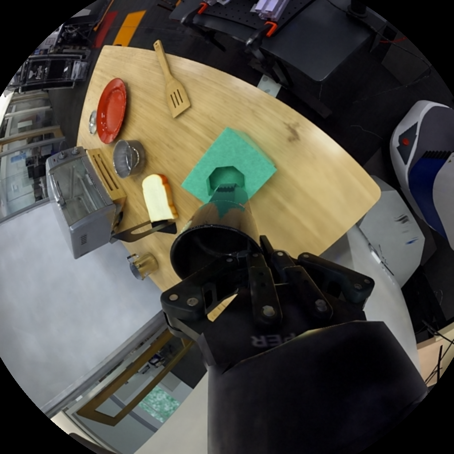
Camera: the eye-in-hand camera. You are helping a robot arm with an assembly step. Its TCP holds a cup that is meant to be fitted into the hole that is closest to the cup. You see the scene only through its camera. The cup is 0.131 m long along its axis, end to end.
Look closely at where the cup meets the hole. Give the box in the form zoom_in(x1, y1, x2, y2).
zoom_in(170, 130, 310, 270)
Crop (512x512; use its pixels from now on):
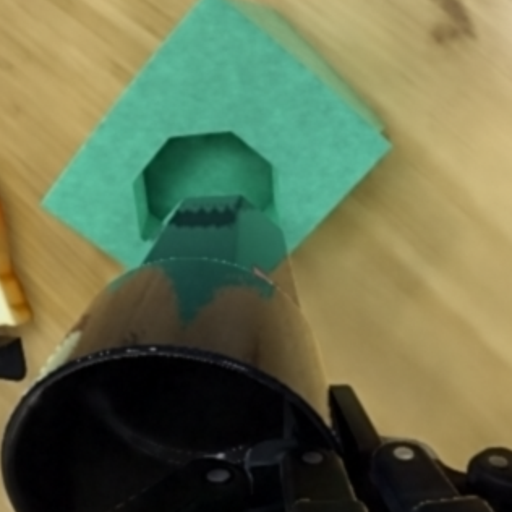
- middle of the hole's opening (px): (207, 204)
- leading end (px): (218, 258)
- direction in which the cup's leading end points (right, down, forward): [0.09, -0.52, 0.85]
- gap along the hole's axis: 27.4 mm
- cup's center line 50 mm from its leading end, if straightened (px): (219, 318)
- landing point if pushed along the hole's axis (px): (217, 233)
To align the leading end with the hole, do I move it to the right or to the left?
left
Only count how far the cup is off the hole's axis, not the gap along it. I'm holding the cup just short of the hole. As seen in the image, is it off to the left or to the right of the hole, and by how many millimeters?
To the right, 4.1 mm
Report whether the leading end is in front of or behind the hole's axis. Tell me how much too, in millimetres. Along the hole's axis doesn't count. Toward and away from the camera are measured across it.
behind, 13.2 mm
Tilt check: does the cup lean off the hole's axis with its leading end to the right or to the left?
right
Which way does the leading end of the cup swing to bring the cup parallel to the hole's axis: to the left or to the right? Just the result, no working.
left
